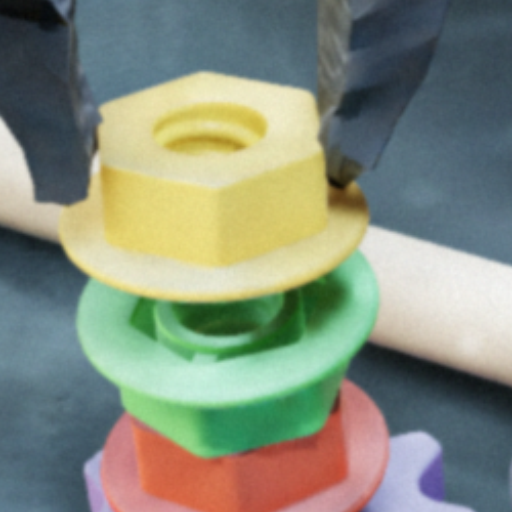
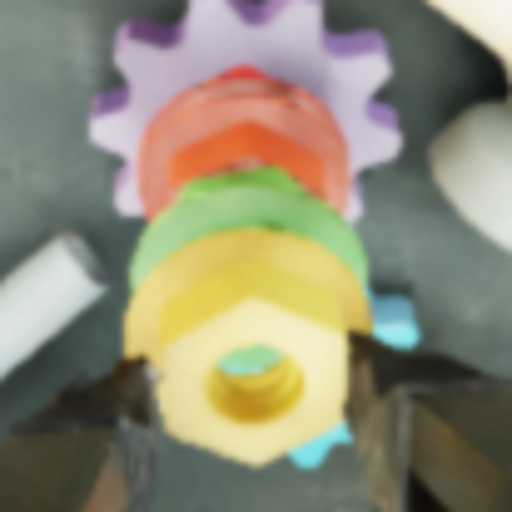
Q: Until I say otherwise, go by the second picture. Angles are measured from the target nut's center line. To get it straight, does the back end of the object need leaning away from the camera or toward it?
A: Away from the camera
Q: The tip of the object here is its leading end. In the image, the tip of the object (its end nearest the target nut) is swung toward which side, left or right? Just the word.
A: left
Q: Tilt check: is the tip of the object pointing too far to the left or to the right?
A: left
